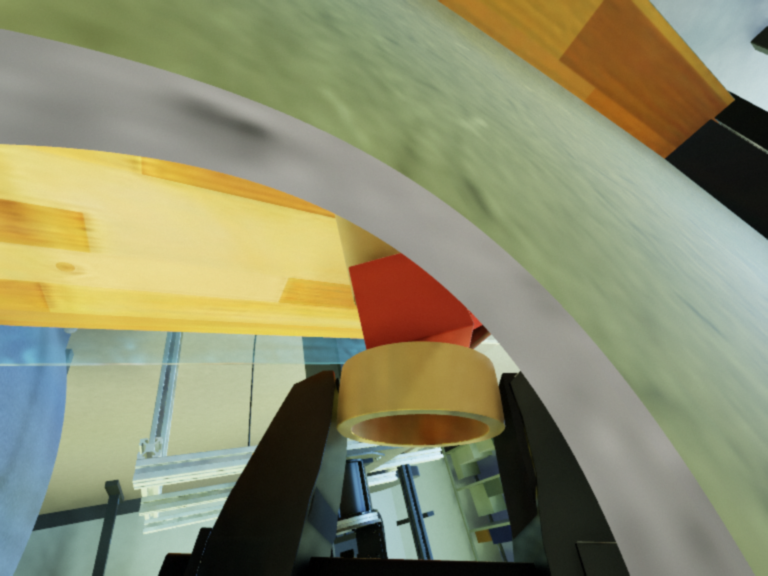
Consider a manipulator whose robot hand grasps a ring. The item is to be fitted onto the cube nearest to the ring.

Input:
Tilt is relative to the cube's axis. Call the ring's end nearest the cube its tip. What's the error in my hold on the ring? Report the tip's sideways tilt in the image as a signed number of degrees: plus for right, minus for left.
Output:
14°

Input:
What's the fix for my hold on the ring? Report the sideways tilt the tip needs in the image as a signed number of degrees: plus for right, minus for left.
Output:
-14°

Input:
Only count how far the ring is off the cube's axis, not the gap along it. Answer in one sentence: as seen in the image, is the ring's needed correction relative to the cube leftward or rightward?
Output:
Its needed correction is rightward.

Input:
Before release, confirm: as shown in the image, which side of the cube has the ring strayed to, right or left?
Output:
Left

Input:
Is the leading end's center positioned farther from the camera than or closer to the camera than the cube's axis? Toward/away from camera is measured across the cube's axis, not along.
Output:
Closer
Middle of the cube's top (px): (423, 360)
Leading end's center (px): (416, 374)
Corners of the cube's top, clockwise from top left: (366, 353), (475, 323), (467, 365), (381, 389)
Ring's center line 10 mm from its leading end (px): (418, 412)
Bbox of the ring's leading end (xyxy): [341, 340, 494, 397]
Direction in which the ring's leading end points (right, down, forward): [0.01, -0.82, 0.58]
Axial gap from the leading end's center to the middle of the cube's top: 5 mm
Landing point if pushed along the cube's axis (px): (411, 356)
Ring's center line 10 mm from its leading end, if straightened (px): (427, 410)
